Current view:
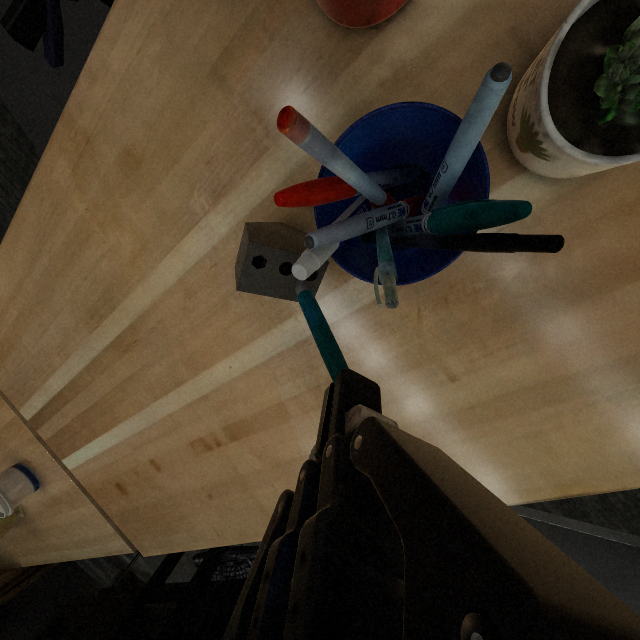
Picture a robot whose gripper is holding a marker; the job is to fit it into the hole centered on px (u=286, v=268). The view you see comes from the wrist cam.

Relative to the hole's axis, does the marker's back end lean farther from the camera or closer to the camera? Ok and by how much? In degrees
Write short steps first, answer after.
Leading end at (297,280)
50 mm back along its center line: (324,338)
If it were straight, that would be at (318,325)
The difference has a component of 16.3 px farther from the camera
At about 1.34 px/mm, that's 16.3 / 1.34 = 12.2 mm
Its back end leans asin(12.2 / 50) = 14° that way, so its leading end points closer to the camera
=> 14 degrees farther
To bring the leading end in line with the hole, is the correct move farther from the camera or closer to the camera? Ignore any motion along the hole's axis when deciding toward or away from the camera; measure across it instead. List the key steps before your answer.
Leading end at (297,280), hole at (286,268)
Gap along the axis ≈ 10.5 mm
Pushed straight in, it lands at (294,273)
Its miss has a component of 7.4 px farther from the camera
Scale that way ≈ 1.29 px/mm
Offset = 7.4 / 1.29 = 5.7 mm
=> closer
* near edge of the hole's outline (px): (283,262)
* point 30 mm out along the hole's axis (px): (295,291)
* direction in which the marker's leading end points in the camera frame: [-0.35, -0.74, 0.58]
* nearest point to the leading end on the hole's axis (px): (289,275)
